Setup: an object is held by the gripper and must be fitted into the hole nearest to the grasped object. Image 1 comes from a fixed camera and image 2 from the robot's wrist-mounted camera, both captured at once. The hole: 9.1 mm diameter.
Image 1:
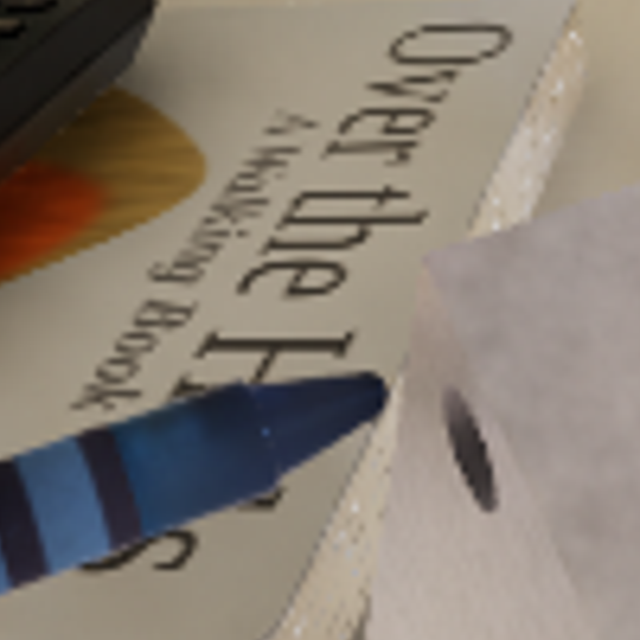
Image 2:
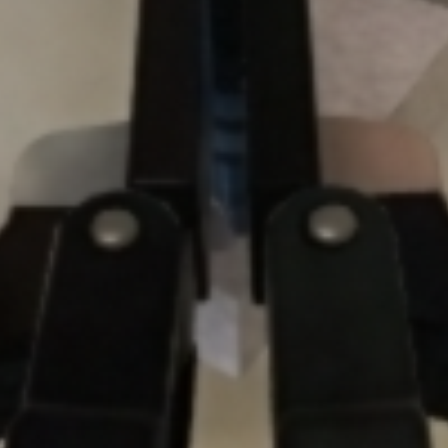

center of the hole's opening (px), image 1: x=469, y=449
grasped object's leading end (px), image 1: x=387, y=387
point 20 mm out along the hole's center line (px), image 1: x=180, y=554
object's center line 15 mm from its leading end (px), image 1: x=172, y=465
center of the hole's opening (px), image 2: x=213, y=228
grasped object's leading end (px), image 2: x=241, y=232
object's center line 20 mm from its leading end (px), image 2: x=236, y=134
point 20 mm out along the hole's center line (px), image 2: x=210, y=133
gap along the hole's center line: 4 mm
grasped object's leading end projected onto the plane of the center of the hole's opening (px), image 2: x=241, y=249
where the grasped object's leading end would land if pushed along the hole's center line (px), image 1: x=438, y=370
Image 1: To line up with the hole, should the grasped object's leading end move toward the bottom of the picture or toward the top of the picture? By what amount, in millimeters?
6 mm down
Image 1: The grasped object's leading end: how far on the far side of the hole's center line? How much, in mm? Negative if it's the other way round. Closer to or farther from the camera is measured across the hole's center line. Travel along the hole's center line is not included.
1
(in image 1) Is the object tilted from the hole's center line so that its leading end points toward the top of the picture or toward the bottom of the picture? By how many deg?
1° up
